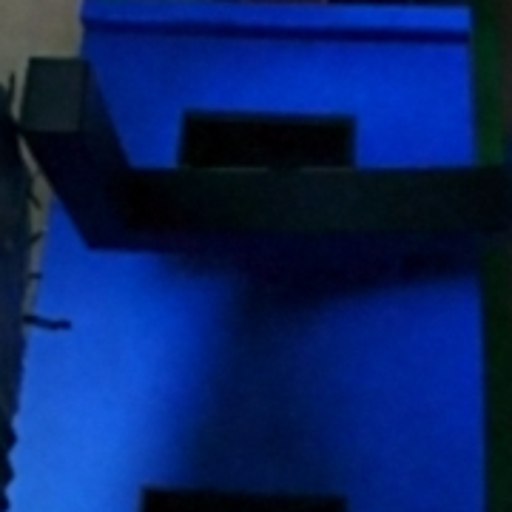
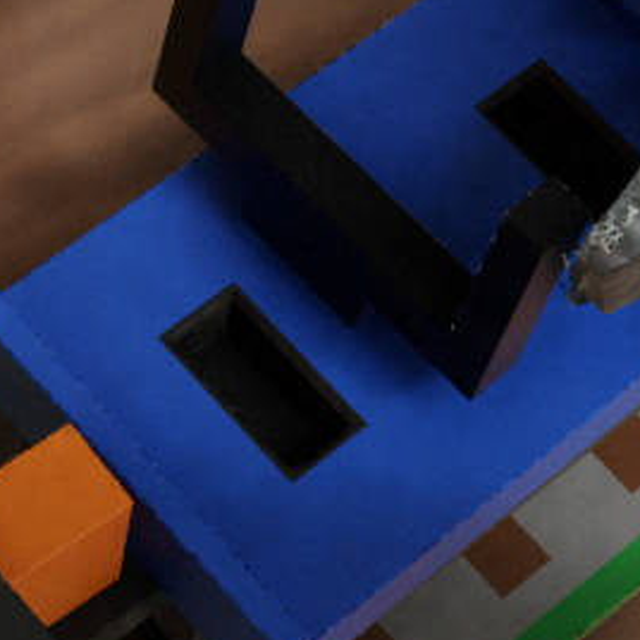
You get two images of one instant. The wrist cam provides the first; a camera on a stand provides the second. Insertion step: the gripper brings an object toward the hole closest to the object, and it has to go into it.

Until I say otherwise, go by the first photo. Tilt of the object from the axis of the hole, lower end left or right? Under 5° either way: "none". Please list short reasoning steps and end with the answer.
Lower end at (316, 247)
30 mm back along its center line: (315, 153)
If it were straight, that would be at (318, 134)
The difference has a component of 4.1 px left
At about 9.92 px/mm, that's 4.1 / 9.92 = 0.4 mm
Its top leans asin(0.4 / 30) = 1° that way, so its lower end points right
Final answer: none

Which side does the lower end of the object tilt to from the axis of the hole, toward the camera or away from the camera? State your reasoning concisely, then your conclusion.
If it were straight, the object would be seen about 23° from end-on
It's seen about 19° from end-on
Its top leans 23 - 19 = 4° toward the camera, so its lower end points away from the camera
Final answer: away

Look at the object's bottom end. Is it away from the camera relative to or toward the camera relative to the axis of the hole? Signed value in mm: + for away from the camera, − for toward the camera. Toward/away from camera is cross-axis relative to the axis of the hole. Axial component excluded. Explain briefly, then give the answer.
The first photo: lower end at (316, 247), hole at (266, 150)
The second photo: lower end at (315, 263), hole at (262, 380)
Let g be the gap along the axis, d the offset away from the first photo's camera, and s the offset to the right in the first photo
s ≈ 6.1 mm
In the first photo it looks -12.8 mm out along the axis: 0.47 g + 0.88 d - 0.04 s = -12.8
In the second photo it looks 15.1 mm out along the axis: 0.45 g - 0.76 d + 0.47 s = 15.1
Solving: g = 1.6 mm, d = -15.1 mm
Final answer: -15.1

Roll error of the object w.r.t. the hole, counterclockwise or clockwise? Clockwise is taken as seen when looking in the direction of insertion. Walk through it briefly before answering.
Across its lower end, its midline runs from (239, 247) to (393, 246)
Matched to the hole, that would run from (239, 244) to (393, 249)
So it's rolled about 2° counterclockwise
Final answer: counterclockwise

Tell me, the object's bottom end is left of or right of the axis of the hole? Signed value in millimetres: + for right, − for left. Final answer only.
6.1

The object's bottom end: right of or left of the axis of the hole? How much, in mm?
6.1 mm right
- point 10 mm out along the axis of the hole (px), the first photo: (263, 113)
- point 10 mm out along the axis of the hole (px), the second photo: (271, 342)
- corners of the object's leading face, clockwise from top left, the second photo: (238, 225), (281, 192), (393, 301), (350, 335)
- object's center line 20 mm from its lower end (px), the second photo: (348, 175)
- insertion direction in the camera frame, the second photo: [-0.14, 0.52, 0.85]
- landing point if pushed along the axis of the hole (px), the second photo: (313, 270)
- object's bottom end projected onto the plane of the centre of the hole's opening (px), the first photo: (316, 252)

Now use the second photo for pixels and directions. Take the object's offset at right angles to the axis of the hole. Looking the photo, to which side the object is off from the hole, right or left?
Right
